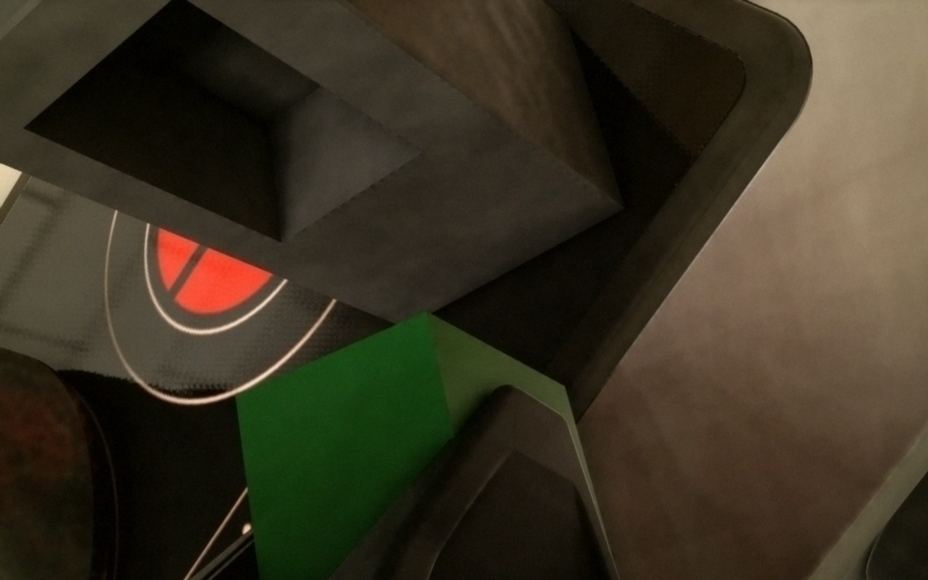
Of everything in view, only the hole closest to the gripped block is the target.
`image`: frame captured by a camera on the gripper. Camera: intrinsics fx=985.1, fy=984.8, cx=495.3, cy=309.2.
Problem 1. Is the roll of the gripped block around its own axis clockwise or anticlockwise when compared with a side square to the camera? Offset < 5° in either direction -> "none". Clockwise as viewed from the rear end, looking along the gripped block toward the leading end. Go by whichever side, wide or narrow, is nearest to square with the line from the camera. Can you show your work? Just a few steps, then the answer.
Across its leading end, its midline runs from (332, 424) to (505, 353)
Square to the camera, that would run from (314, 412) to (515, 368)
So it's rolled about 27° anticlockwise
Answer: anticlockwise

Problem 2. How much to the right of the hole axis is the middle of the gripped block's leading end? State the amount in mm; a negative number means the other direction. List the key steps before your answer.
Leading end at (415, 390), hole at (238, 140)
Gap along the axis ≈ 29.4 mm
Pushed straight in, it lands at (383, 203)
Its miss has a component of 134.5 px to the right
Scale that way ≈ 7.61 px/mm
Offset = 134.5 / 7.61 = 17.7 mm
Answer: 17.7

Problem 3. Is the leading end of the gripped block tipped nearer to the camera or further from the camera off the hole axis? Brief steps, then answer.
If it were straight, the gripped block would be seen about 66° from end-on
It's seen about 70° from end-on
Its rear end leans 70 - 66 = 4° further from the camera, so its leading end points nearer to the camera
Answer: nearer

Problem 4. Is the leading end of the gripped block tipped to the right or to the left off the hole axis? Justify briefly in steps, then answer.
Leading end at (415, 390)
10 mm back along its center line: (431, 464)
If it were straight, that would be at (428, 463)
The difference has a component of 3.3 px to the right
At about 8.08 px/mm, that's 3.3 / 8.08 = 0.4 mm
Its rear end leans asin(0.4 / 10) = 2° that way, so its leading end points to the left
Answer: left

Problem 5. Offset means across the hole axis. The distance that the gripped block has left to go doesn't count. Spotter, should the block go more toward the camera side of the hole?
Yes

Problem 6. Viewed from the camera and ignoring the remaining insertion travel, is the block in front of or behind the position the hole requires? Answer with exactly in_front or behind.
behind

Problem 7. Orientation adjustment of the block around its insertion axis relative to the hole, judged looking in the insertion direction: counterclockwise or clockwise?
counterclockwise
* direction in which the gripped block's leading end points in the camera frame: [-0.23, -0.89, 0.40]
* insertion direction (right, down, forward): [-0.19, -0.87, 0.46]
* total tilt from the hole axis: 4°
